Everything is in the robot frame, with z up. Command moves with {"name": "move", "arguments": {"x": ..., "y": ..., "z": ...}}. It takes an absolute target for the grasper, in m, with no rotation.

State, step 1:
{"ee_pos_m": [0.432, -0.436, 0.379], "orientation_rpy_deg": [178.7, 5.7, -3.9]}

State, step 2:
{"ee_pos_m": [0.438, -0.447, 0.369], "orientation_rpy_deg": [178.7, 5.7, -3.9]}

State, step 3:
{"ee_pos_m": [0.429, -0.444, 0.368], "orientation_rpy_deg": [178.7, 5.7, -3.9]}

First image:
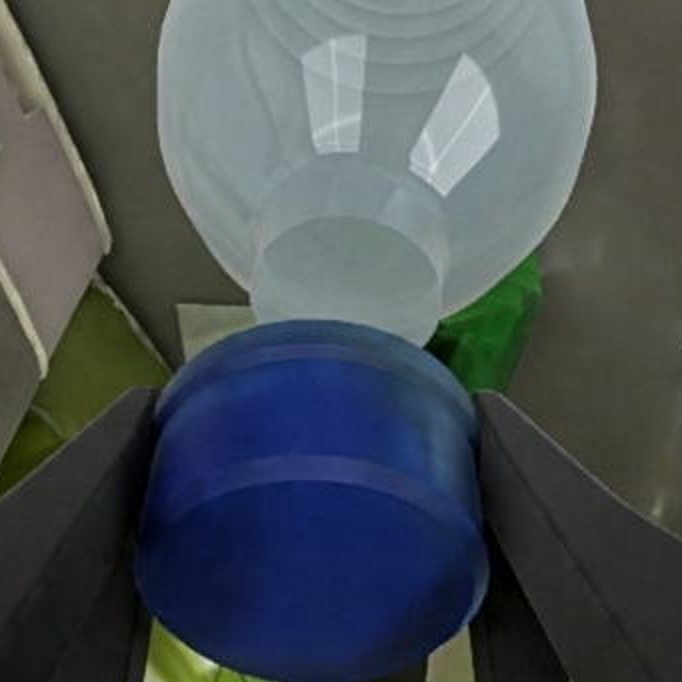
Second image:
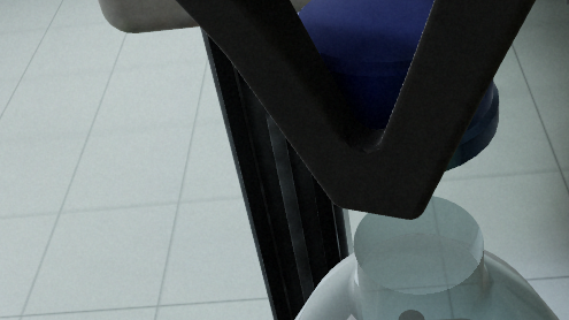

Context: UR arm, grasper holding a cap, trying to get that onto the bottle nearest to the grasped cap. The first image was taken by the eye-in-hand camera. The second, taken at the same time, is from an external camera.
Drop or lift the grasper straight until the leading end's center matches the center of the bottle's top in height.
{"name": "move", "arguments": {"x": 0.429, "y": -0.444, "z": 0.335}}

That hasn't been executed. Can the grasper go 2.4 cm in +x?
{"name": "move", "arguments": {"x": 0.453, "y": -0.444, "z": 0.368}}

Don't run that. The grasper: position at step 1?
[0.432, -0.436, 0.379]
